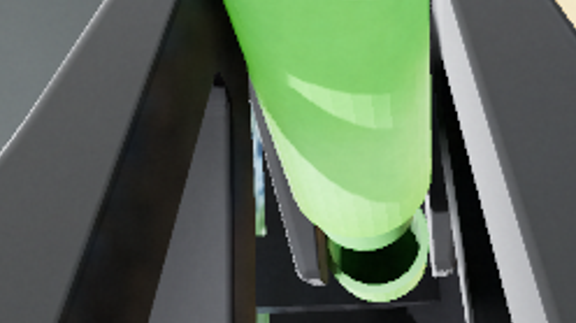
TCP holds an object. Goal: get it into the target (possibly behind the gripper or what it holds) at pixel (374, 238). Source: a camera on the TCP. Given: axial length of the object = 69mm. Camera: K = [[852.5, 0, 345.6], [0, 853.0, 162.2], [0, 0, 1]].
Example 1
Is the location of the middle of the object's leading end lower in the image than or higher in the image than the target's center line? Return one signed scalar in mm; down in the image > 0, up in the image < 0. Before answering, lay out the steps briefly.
Leading end at (365, 202), target at (374, 238)
Gap along the axis ≈ 25.9 mm
Pushed straight in, it lands at (372, 228)
Its miss has a component of 10.3 px up in the image
Scale that way ≈ 5.72 px/mm
Offset = 10.3 / 5.72 = 1.8 mm
So: -1.8

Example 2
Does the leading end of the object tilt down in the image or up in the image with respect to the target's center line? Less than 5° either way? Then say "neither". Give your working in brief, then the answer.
Leading end at (365, 202)
30 mm back along its center line: (345, 96)
If it were straight, that would be at (351, 155)
The difference has a component of 61.3 px up in the image
At about 8.64 px/mm, that's 61.3 / 8.64 = 7.1 mm
Its tail end leans asin(7.1 / 30) = 14° that way, so its leading end points down in the image
So: Down

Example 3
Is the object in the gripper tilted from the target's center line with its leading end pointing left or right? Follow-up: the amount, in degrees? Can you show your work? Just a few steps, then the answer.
Leading end at (365, 202)
30 mm back along its center line: (345, 96)
If it were straight, that would be at (351, 155)
The difference has a component of 6.4 px left
At about 8.92 px/mm, that's 6.4 / 8.92 = 0.7 mm
Its tail end leans asin(0.7 / 30) = 1° that way, so its leading end points right
So: Right, 1°
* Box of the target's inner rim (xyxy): [329, 193, 420, 284]
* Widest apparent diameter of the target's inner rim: 93 px
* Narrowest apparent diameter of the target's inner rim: 91 px
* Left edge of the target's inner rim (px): (328, 239)
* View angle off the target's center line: 8°
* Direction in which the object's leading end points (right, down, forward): [0.09, 0.44, 0.89]
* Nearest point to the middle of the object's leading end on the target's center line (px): (367, 214)
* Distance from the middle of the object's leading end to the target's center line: 1.8 mm
